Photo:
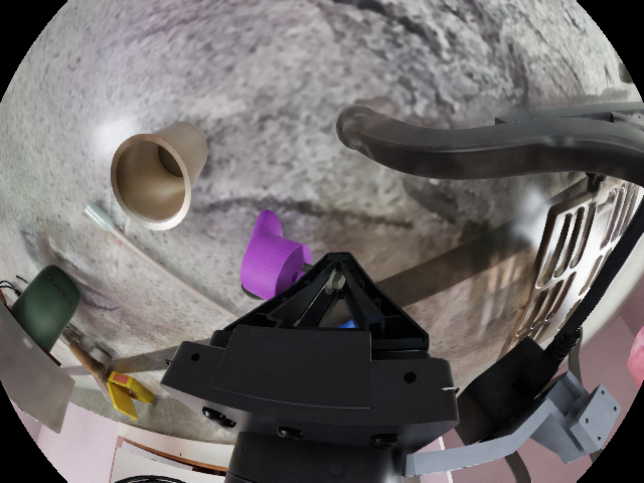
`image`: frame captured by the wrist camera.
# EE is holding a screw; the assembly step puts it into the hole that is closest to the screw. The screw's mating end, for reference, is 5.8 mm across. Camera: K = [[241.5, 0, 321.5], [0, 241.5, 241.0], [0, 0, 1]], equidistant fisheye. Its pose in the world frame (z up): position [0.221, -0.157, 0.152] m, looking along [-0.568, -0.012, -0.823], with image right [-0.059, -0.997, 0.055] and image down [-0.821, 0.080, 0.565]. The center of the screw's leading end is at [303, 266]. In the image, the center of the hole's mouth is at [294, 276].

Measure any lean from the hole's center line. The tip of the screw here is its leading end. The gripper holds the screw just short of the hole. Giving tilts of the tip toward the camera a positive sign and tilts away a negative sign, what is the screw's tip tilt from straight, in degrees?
-5.0°
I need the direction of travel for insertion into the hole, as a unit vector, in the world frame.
[0.09, 0.85, -0.52]
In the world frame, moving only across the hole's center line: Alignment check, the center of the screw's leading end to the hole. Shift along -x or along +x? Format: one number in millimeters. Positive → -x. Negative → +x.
5.3
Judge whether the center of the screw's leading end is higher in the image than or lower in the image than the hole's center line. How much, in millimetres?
Higher, 7.8 mm
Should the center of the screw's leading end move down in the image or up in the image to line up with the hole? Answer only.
Down
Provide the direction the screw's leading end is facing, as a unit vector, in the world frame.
[0.02, 0.82, -0.57]
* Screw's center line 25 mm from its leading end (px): [339, 280]
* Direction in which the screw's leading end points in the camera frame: [-0.85, -0.27, 0.45]
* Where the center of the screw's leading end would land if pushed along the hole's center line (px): [299, 265]
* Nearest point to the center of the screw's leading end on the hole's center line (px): [298, 278]
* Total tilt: 5.0°
